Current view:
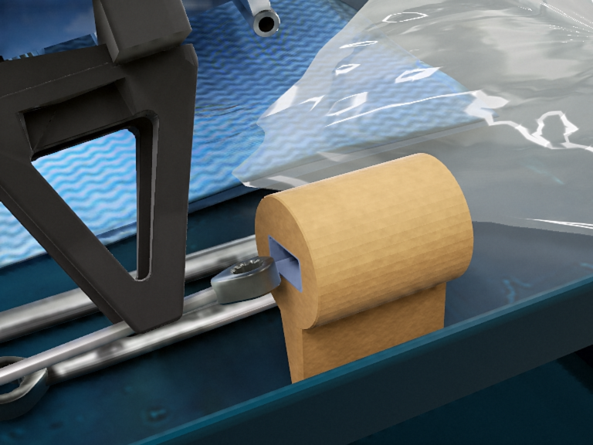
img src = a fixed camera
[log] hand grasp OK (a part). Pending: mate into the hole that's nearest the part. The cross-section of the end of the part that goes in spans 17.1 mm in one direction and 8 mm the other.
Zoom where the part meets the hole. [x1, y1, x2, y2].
[180, 170, 340, 330]
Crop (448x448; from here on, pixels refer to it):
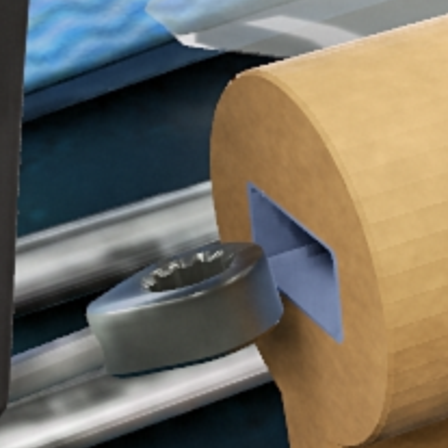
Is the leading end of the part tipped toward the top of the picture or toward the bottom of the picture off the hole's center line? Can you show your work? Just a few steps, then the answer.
Leading end at [271, 276]
20 mm back along its center line: [101, 343]
If it were straight, that would be at [103, 329]
The difference has a component of 13.0 px toward the bottom of the picture
At about 9.37 px/mm, that's 13.0 / 9.37 = 1.4 mm
Its back end leans asin(1.4 / 20) = 4° that way, so its leading end points toward the top of the picture
So: up
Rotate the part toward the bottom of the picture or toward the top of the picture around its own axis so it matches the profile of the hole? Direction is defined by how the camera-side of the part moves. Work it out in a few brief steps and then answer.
Across its leading end, its midline runs from [260, 242] to [281, 309]
Matched to the hole, that would run from [263, 245] to [278, 306]
So it's rolled about 14° toward the top of the picture
So: down
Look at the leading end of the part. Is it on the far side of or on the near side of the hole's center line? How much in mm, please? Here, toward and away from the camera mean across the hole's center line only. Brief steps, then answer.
Leading end at [271, 276], hole at [294, 261]
Gap along the axis ≈ 2.3 mm
Pushed straight in, it lands at [289, 270]
Its miss has a component of 6.9 px to the far side
Scale that way ≈ 3.35 px/mm
Offset = 6.9 / 3.35 = 2.1 mm
So: far side, 2.1 mm
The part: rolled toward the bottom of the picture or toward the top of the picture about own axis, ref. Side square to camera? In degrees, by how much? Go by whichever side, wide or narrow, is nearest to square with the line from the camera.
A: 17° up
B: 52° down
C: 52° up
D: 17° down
D
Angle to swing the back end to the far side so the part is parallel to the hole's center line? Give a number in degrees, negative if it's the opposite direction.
-8
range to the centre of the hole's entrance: 29.3 cm
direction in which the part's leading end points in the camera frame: [0.90, -0.35, 0.25]
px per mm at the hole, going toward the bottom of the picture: 9.2
